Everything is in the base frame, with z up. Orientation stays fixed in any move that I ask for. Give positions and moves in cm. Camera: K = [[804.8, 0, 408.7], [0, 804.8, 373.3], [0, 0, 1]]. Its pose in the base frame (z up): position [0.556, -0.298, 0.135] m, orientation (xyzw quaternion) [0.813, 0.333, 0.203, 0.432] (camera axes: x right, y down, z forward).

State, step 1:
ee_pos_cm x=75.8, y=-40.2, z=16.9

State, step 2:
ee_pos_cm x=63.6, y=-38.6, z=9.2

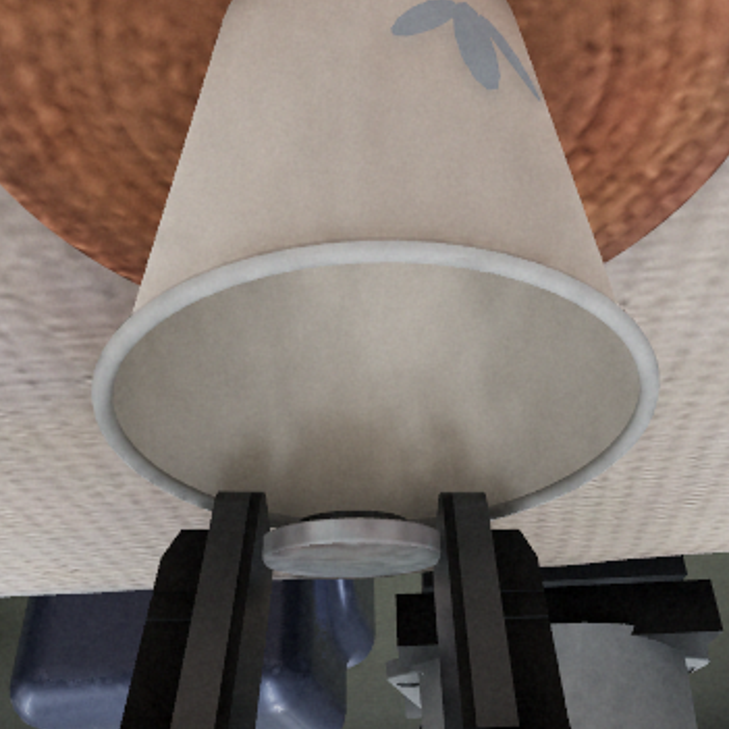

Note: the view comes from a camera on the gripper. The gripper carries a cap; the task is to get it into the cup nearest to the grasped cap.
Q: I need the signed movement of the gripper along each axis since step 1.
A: x=-12.2, y=1.6, z=-7.7
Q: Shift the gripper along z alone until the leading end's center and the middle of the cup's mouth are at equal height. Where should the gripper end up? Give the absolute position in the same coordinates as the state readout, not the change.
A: x=63.6, y=-38.6, z=9.0
